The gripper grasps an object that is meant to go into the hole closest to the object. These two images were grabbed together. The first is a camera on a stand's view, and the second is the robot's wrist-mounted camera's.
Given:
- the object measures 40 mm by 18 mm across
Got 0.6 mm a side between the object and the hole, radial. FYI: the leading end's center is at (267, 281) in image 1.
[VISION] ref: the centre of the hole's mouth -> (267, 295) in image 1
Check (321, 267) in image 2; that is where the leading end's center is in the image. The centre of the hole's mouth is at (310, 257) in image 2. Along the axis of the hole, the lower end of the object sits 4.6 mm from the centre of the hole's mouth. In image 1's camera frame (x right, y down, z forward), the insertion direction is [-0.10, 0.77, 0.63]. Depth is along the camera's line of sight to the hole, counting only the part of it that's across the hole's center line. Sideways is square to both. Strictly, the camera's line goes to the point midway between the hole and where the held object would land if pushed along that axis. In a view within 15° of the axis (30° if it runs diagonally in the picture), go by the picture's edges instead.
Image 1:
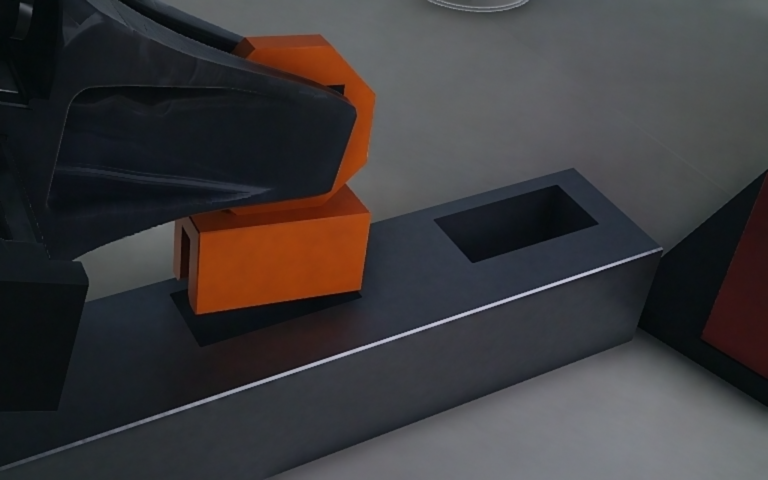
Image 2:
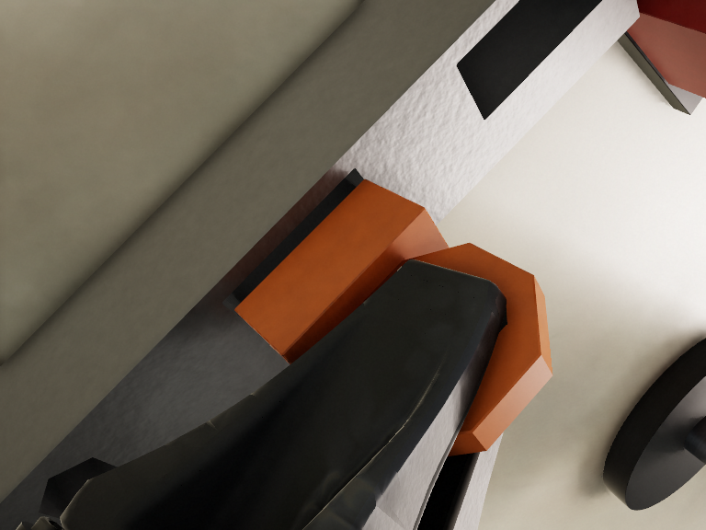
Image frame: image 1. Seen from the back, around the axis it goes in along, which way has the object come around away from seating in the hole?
Clockwise
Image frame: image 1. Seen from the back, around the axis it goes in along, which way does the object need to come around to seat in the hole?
Counterclockwise
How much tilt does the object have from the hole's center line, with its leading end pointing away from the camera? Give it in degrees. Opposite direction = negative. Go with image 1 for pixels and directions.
-9
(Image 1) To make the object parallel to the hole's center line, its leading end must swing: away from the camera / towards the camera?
Away
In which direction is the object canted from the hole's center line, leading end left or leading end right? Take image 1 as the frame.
Left
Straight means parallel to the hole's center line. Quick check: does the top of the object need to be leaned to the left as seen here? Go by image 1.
Yes.
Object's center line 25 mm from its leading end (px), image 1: (275, 187)
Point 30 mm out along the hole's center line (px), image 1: (270, 194)
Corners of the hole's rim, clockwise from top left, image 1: (169, 293), (326, 249), (362, 297), (200, 347)
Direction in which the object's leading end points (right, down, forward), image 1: [-0.13, 0.85, 0.51]
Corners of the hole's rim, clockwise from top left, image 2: (354, 167), (392, 215), (270, 339), (221, 303)
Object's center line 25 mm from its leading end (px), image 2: (388, 314)
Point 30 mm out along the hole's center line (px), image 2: (387, 332)
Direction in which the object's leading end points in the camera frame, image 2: [-0.55, -0.36, 0.75]
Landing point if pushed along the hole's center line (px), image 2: (310, 257)
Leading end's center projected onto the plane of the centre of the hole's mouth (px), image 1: (266, 295)
